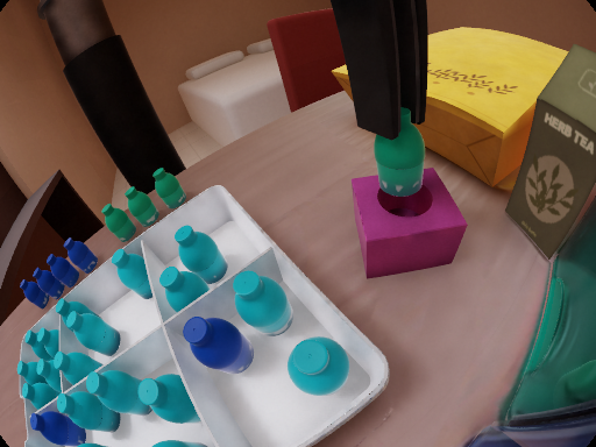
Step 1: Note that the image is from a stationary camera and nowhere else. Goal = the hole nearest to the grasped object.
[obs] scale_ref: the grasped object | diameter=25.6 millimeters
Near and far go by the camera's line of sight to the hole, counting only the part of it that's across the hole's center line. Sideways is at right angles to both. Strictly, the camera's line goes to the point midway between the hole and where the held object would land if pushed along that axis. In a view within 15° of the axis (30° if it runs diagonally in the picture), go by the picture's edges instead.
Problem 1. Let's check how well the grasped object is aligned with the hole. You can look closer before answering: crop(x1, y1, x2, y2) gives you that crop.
crop(320, 100, 470, 250)
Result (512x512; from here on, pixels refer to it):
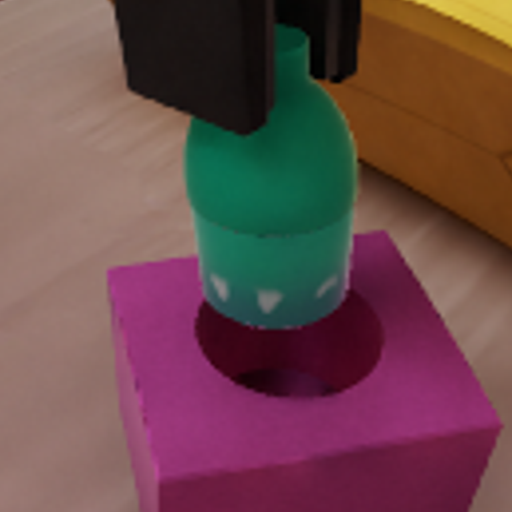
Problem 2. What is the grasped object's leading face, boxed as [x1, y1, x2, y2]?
[201, 243, 347, 332]
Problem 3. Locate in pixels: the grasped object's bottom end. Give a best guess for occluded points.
(274,284)
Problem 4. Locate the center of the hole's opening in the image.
(290,328)
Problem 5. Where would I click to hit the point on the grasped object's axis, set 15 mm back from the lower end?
(272,202)
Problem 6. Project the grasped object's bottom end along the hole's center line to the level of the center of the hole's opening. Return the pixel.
(272,321)
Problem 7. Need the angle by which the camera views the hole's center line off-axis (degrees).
48
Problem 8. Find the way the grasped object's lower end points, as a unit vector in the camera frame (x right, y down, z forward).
[0.26, 0.71, 0.66]
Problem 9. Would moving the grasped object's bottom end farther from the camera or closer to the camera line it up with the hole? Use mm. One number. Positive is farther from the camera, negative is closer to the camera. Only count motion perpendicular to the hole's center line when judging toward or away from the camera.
-1.1
